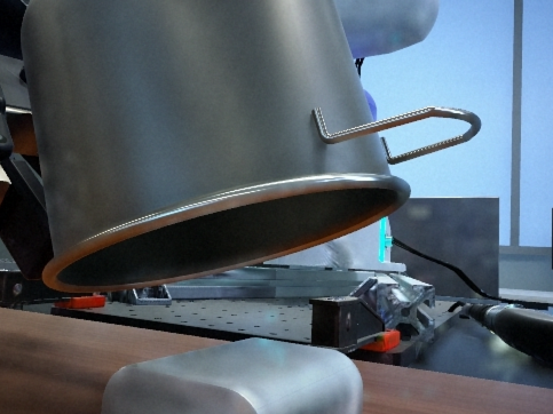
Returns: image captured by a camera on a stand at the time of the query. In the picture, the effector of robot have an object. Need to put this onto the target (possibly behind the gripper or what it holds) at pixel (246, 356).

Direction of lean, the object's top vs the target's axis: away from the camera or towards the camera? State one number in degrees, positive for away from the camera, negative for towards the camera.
8

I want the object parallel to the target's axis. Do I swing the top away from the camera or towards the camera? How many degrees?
Towards, 8°

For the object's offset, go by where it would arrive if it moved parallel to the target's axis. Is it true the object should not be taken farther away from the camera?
Yes

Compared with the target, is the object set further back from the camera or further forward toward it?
Further back

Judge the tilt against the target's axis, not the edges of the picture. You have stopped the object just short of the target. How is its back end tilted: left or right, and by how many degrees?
Left, 17°

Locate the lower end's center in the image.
(233, 249)

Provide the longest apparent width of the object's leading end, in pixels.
380 px

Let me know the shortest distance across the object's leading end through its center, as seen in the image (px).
63 px

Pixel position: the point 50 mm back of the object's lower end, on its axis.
(194, 87)

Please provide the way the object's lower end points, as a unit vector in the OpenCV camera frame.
[0.24, 0.95, -0.20]

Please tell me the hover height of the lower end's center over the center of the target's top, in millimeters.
24 mm

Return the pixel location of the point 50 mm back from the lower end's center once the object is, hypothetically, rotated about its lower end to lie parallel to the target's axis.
(244, 73)

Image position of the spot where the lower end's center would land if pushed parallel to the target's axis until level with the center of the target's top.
(228, 337)

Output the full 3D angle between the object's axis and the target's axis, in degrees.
19°
